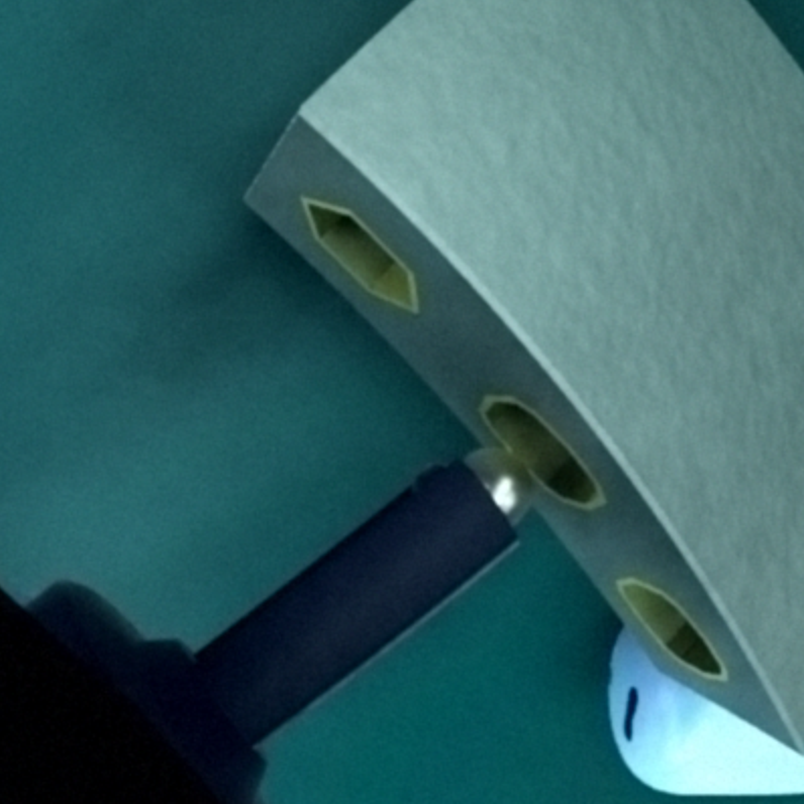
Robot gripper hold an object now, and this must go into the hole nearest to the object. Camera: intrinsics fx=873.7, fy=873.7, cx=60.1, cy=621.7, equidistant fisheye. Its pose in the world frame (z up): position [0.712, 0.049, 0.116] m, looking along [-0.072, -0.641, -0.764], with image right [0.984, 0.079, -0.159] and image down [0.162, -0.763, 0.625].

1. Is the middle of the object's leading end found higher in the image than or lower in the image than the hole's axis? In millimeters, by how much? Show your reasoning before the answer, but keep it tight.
Leading end at [522, 464], hole at [540, 453]
Gap along the axis ≈ 2.1 mm
Pushed straight in, it lands at [536, 448]
Its miss has a component of 5.5 px toward the top of the picture
Scale that way ≈ 10.99 px/mm
Offset = 5.5 / 10.99 = 0.5 mm
Final answer: 0.5 mm higher
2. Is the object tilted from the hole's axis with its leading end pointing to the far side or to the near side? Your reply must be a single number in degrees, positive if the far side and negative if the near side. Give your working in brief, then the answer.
If it were straight, the object would be seen about 74° from end-on
It's seen about 71° from end-on
Its back end leans 74 - 71 = 3° to the near side, so its leading end points to the far side
Final answer: 3
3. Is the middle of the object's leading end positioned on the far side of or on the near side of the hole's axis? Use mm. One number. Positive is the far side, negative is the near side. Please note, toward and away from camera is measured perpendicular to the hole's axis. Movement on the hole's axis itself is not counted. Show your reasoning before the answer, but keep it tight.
Leading end at [522, 464], hole at [540, 453]
Gap along the axis ≈ 2.1 mm
Pushed straight in, it lands at [536, 448]
Its miss has a component of 0.6 px to the near side
Scale that way ≈ 3.1 px/mm
Offset = 0.6 / 3.1 = 0.2 mm
Final answer: -0.2
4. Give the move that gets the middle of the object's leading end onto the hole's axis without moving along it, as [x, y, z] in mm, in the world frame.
[0.4, -0.3, 0.1]
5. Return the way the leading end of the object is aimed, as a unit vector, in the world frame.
[0.68, 0.65, -0.35]
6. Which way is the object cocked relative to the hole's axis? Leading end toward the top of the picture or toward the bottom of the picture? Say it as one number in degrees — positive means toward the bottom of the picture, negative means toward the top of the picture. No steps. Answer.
8
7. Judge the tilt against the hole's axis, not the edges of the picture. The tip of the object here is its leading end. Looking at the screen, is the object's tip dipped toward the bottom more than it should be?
Yes
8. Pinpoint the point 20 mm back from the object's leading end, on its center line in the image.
[355, 599]
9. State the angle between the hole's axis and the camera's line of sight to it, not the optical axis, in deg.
73
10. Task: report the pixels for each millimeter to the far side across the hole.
3.1
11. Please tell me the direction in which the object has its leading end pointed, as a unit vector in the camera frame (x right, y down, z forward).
[0.77, -0.61, -0.20]
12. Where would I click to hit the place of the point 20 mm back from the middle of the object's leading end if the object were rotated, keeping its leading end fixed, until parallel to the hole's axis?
[374, 622]
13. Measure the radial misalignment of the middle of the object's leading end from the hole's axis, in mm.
0.5
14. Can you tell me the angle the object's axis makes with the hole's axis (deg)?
8
